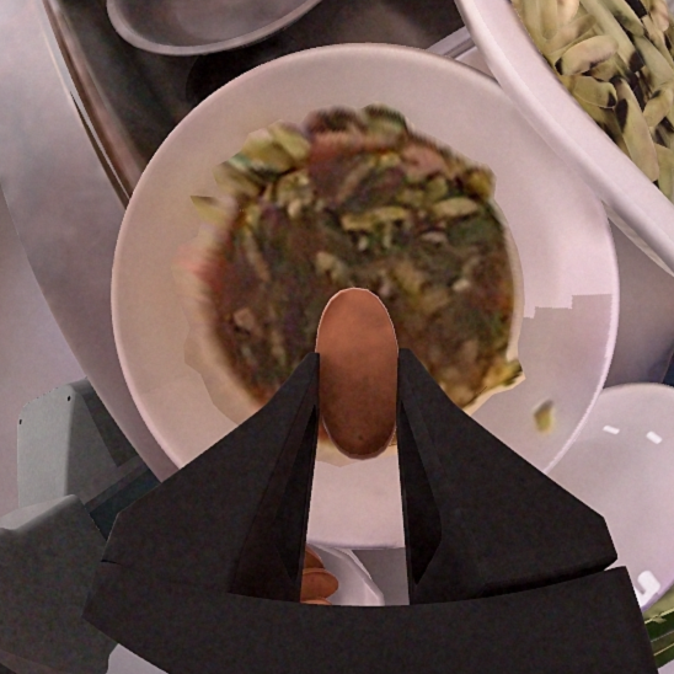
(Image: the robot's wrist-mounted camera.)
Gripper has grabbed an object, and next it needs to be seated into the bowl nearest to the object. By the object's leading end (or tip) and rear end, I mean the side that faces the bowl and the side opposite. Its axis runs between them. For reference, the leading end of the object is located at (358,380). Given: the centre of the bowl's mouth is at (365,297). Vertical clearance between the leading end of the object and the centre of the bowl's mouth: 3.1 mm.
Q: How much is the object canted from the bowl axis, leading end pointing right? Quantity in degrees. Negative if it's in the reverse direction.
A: 0
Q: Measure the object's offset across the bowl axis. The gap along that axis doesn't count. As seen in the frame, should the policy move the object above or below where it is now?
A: Above
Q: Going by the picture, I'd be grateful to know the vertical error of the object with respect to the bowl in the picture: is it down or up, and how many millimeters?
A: Down, 25 mm
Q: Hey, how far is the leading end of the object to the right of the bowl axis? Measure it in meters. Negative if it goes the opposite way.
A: -0.002
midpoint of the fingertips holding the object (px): (358,367)
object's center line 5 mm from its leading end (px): (358,383)
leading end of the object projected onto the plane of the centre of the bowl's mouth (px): (358,378)
